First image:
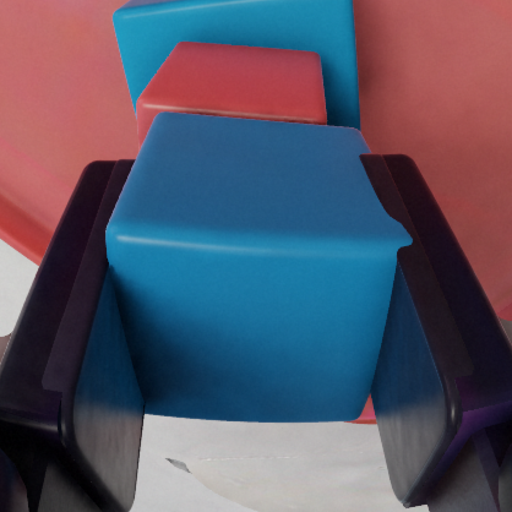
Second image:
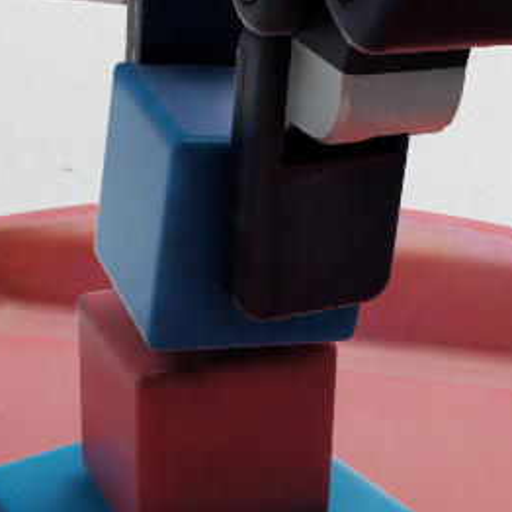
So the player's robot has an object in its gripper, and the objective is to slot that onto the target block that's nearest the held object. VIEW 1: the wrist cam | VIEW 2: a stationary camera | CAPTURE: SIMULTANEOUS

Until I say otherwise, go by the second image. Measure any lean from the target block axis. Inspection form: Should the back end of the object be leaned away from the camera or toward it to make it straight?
The back end should be leaned 3° away from the camera.
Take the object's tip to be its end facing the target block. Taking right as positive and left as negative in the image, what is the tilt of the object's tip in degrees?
-7°
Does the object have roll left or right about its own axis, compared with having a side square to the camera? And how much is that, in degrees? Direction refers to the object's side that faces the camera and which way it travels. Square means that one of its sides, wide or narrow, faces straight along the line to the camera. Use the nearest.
23 degrees right
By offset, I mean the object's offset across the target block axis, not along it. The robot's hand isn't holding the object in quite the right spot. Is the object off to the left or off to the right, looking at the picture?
It's off to the right.
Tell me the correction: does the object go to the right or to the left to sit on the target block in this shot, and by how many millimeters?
To the left, 2 millimeters
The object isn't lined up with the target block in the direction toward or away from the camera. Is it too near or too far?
Too near
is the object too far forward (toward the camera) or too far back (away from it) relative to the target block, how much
too far forward, 4 mm
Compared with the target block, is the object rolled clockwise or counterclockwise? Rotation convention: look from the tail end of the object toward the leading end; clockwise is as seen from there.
clockwise
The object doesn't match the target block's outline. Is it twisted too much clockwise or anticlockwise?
clockwise
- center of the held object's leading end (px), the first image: (250, 205)
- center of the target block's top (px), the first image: (226, 189)
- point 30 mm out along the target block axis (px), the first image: (194, 340)
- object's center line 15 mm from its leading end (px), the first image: (252, 268)
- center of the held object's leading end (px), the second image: (220, 298)
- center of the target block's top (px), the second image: (205, 316)
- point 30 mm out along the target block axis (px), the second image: (207, 113)
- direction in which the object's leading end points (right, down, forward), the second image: [-0.21, 0.88, 0.42]
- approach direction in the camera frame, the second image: [-0.08, 0.91, 0.40]
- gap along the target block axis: 5 mm
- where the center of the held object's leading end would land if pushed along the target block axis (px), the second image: (220, 327)
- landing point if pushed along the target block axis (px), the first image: (253, 188)
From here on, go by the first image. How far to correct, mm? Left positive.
4 mm
